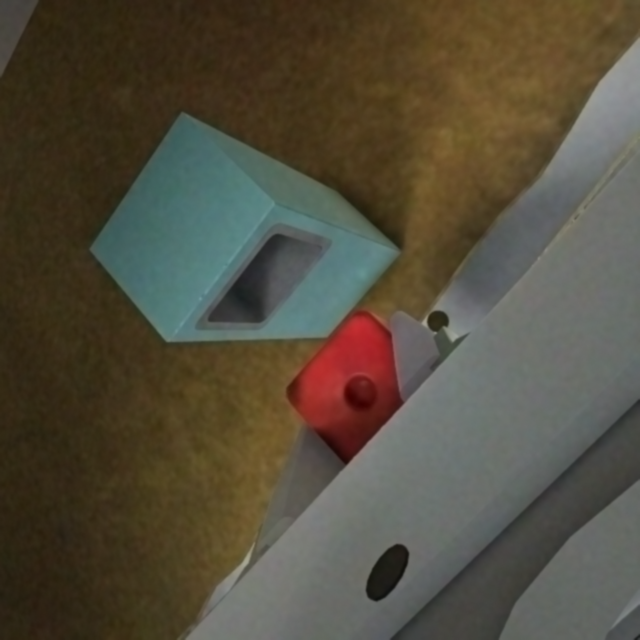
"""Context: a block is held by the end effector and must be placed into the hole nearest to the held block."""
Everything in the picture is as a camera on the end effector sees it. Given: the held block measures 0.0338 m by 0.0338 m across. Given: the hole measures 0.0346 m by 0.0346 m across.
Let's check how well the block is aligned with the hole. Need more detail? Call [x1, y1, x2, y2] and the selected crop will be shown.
[130, 170, 450, 490]
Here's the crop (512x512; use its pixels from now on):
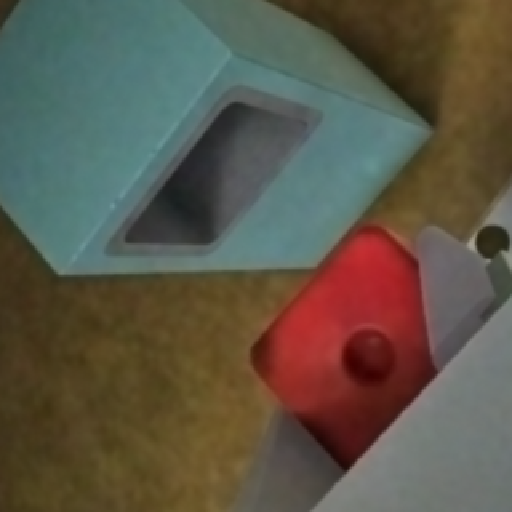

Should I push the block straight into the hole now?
Not yet. Turn the block 8.7° counterclockwise, as seen from its back end. Then slide it straight in.

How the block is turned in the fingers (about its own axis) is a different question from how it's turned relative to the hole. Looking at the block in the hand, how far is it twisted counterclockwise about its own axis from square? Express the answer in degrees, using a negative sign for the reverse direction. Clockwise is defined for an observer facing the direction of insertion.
-5.3

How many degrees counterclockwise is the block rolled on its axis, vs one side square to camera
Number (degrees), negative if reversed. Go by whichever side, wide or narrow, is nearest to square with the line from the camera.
9.3

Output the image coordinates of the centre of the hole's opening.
(220, 180)

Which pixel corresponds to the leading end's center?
(328, 293)

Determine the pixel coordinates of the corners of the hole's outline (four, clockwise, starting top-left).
(230, 99), (311, 123), (213, 244), (118, 243)

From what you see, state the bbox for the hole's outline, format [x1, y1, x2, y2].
[118, 99, 311, 244]

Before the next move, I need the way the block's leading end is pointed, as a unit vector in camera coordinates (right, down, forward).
[-0.67, -0.67, 0.32]

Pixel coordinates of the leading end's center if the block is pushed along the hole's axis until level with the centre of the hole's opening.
(220, 179)
